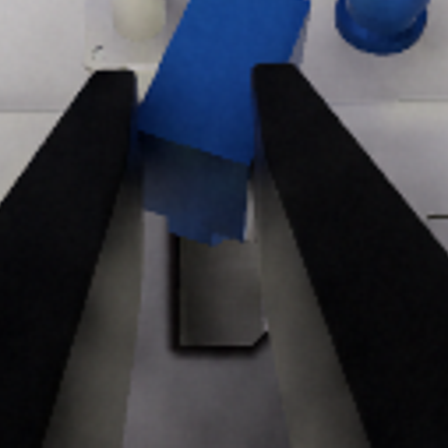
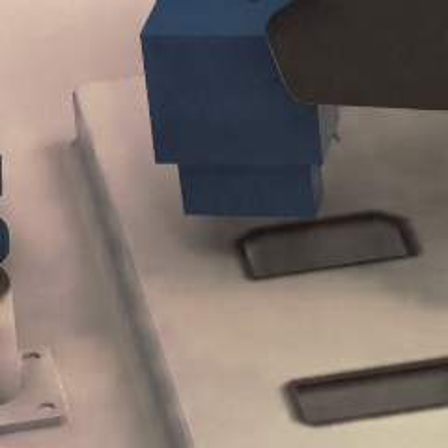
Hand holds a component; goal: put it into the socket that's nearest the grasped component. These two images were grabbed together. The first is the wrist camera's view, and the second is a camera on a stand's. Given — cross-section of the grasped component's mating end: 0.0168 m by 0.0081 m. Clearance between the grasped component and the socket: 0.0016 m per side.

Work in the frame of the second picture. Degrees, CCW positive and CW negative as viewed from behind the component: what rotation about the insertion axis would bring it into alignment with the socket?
21.4°

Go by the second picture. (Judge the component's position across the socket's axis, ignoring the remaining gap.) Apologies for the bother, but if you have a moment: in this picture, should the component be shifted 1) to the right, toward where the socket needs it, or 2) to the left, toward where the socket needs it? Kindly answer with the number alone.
1

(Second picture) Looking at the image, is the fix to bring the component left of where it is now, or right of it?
The fix is to bring it right.

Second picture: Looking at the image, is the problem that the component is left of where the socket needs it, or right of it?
It's left of it.

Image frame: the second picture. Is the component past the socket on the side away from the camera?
No

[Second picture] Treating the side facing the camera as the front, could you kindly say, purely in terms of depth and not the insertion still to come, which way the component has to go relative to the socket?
Toward the back

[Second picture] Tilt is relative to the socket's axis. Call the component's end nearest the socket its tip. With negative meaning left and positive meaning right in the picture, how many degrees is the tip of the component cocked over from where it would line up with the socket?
1.7°

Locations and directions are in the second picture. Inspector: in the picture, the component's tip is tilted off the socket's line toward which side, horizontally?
Right

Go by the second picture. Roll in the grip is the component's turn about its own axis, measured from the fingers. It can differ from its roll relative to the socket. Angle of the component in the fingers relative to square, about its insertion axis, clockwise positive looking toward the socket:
+21.7°

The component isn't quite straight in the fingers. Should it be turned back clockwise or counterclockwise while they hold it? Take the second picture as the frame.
It should be turned back counterclockwise, 21.7 degrees.
